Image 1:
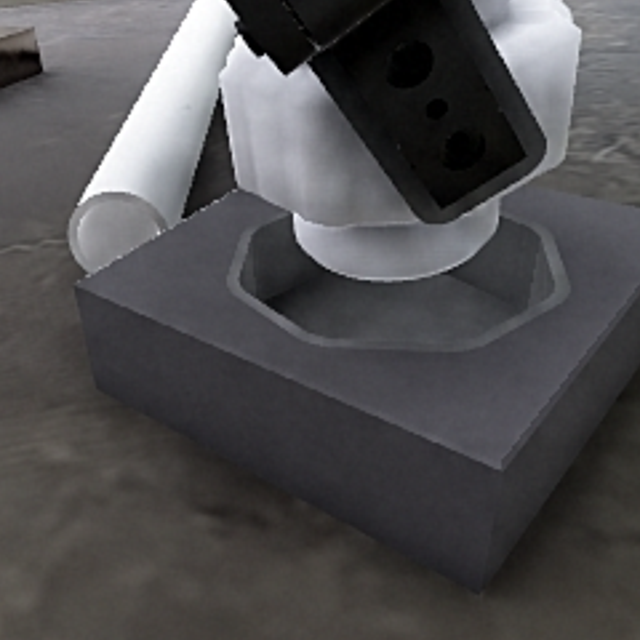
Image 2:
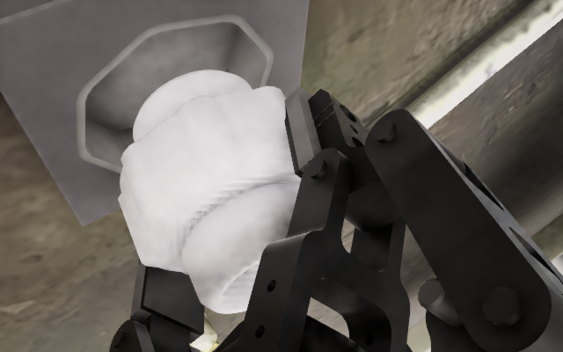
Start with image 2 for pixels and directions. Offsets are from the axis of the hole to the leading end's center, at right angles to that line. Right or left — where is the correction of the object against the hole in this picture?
Left
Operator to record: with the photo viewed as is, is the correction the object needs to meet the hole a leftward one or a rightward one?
Leftward
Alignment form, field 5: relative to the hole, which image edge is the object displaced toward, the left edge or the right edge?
Right edge
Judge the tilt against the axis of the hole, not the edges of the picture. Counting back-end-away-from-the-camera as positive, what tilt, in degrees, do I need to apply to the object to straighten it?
3 degrees
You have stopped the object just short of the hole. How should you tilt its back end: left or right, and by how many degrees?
Right, 5°
